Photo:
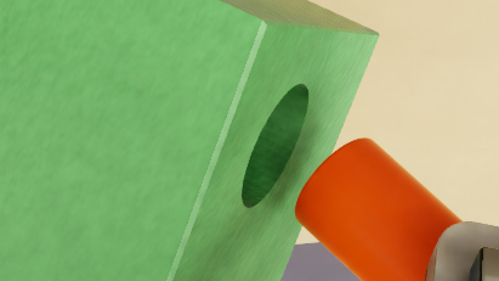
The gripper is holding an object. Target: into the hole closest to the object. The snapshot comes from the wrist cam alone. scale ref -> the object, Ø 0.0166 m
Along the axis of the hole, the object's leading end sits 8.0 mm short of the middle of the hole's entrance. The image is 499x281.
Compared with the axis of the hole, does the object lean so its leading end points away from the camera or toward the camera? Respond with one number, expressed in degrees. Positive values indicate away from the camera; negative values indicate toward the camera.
+12

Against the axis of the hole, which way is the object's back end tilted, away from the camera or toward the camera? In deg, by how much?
Toward, 12 deg

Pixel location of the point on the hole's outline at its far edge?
[292, 153]

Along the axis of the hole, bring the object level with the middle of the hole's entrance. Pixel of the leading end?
[286, 157]

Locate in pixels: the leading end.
[334, 179]

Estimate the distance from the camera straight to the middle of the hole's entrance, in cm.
12.5 cm

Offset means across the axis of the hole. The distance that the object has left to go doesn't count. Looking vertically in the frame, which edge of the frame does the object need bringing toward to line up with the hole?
The top edge

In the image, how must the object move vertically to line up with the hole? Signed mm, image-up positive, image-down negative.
+0.8 mm

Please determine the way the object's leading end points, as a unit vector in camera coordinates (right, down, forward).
[-0.72, -0.65, 0.26]

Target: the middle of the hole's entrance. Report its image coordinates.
[276, 146]

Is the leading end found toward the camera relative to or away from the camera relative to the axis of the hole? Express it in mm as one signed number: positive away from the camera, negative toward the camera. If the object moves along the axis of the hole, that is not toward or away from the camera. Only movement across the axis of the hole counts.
+7.7

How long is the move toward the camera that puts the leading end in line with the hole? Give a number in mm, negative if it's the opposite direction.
+7.7

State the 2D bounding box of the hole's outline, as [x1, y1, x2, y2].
[241, 83, 308, 207]

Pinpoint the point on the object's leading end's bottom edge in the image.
[299, 221]

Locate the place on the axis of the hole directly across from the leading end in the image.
[327, 169]
